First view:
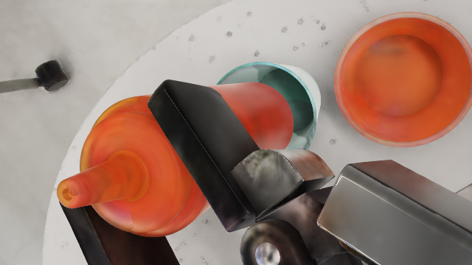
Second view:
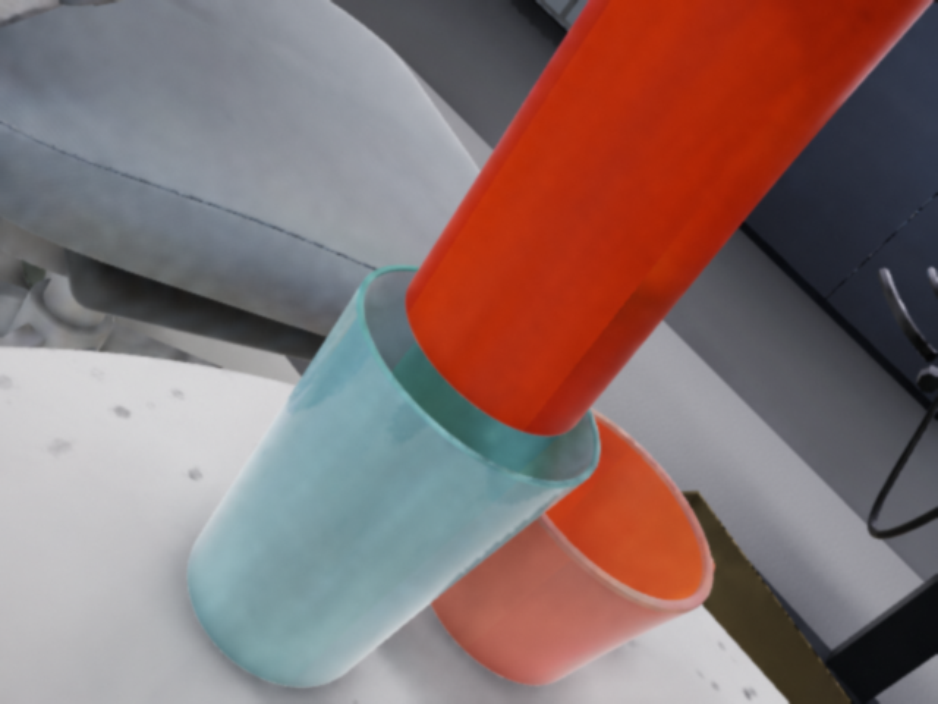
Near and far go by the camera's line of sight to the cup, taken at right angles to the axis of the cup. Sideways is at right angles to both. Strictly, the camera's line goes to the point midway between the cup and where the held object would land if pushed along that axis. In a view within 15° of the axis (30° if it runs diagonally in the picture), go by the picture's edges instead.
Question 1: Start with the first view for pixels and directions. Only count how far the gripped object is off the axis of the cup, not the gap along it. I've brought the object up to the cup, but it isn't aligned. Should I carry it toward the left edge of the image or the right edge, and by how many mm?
The right edge, 1.5 mm
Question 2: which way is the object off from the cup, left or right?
left
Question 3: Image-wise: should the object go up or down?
Up
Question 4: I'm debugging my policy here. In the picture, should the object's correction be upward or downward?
Upward
